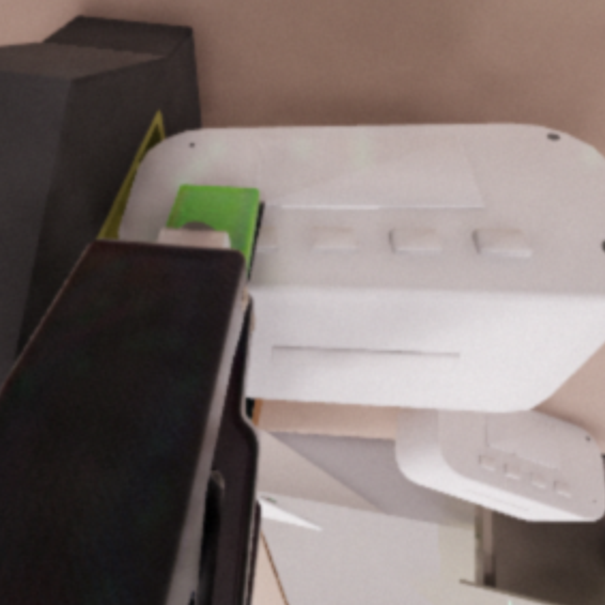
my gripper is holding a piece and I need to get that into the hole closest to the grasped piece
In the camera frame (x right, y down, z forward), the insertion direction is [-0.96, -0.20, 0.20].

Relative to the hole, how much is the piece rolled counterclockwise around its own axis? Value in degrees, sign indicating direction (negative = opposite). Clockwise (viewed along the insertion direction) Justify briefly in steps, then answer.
Across its leading end, its midline runs from (133, 311) to (156, 217)
Matched to the hole, that would run from (135, 316) to (154, 211)
So it's rolled about 9° clockwise
So: -9

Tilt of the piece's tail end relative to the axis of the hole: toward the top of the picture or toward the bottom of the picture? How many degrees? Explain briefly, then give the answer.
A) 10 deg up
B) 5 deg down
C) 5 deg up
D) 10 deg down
Leading end at (145, 260)
50 mm back along its center line: (292, 263)
If it were straight, that would be at (289, 290)
The difference has a component of 27.1 px toward the top of the picture
At about 3.04 px/mm, that's 27.1 / 3.04 = 8.9 mm
Its tail end leans asin(8.9 / 50) = 10° that way, so its leading end points toward the bottom of the picture
So: A

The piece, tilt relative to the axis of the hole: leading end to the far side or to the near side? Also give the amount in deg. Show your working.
If it were straight, the piece would be seen about 71° from end-on
It's seen about 75° from end-on
Its tail end leans 75 - 71 = 4° to the far side, so its leading end points to the near side
So: near side, 4 deg

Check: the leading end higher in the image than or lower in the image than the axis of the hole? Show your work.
Leading end at (145, 260), hole at (138, 263)
Gap along the axis ≈ 4.9 mm
Pushed straight in, it lands at (132, 257)
Its miss has a component of 5.0 px toward the top of the picture
Scale that way ≈ 2.82 px/mm
Offset = 5.0 / 2.82 = 1.8 mm
So: higher
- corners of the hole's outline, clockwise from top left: (157, 121), (179, 234), (120, 391), (66, 315)
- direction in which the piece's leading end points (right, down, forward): [-0.99, -0.02, 0.13]
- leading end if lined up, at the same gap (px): (150, 266)
